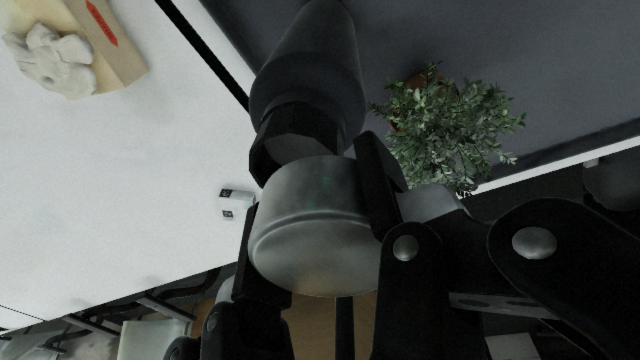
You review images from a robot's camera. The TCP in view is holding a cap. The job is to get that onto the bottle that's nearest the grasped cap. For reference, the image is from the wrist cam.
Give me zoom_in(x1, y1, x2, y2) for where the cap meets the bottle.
zoom_in(190, 20, 530, 360)
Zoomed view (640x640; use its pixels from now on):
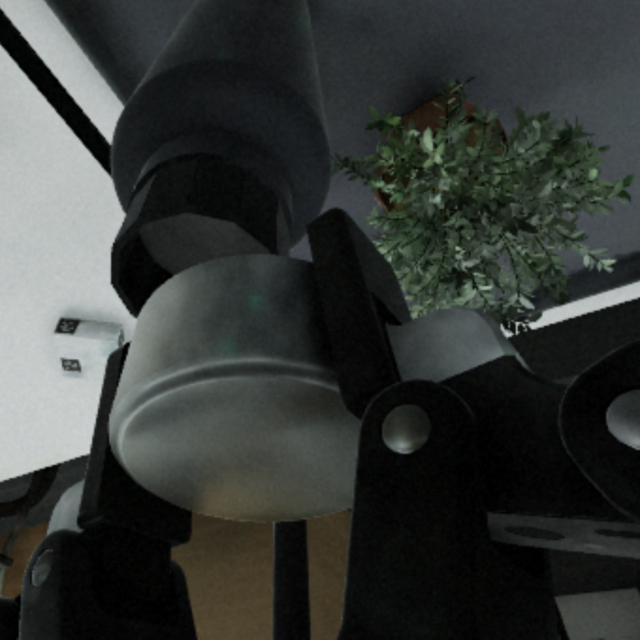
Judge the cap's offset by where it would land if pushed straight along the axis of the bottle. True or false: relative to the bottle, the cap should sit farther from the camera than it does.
True
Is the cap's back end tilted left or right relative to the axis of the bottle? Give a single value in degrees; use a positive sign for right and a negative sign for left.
+1
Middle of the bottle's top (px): (198, 283)
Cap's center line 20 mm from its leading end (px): (256, 440)
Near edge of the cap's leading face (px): (281, 254)
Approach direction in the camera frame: [0.07, -0.67, 0.74]
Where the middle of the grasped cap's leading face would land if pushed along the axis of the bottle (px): (264, 275)
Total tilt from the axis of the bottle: 1°
